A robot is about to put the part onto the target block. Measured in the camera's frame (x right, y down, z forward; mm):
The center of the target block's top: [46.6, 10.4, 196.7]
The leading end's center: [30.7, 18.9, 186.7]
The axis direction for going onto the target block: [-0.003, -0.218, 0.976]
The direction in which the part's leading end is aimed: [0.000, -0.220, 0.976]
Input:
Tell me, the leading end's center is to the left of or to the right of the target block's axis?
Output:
left
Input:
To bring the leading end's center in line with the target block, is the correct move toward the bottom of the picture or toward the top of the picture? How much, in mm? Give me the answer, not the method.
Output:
up, 6.2 mm
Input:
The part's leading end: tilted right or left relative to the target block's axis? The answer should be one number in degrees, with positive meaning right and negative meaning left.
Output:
0
